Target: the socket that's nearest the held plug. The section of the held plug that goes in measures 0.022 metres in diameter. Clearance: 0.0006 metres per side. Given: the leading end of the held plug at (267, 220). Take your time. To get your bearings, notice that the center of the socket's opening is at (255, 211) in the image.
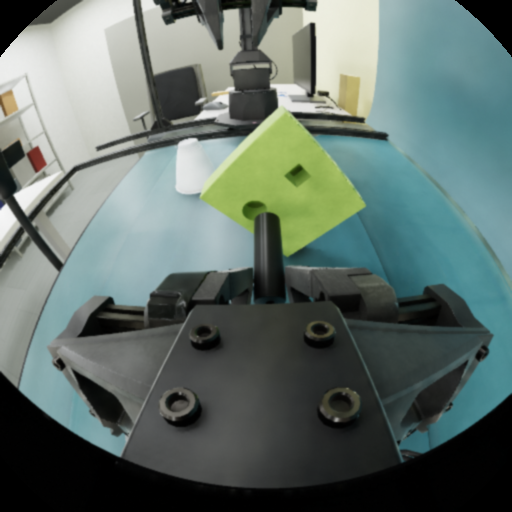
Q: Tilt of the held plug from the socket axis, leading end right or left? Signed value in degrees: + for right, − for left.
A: 0
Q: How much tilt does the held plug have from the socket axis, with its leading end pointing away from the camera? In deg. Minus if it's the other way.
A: -8
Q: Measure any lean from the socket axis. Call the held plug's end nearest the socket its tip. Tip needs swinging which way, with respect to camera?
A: Away from the camera.
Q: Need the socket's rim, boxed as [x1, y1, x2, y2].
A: [242, 200, 267, 220]
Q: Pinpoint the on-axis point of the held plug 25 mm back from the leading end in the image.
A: (268, 244)
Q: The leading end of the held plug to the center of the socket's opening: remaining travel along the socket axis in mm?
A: 18 mm
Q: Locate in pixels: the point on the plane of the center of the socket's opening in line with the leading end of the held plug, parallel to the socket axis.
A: (266, 208)
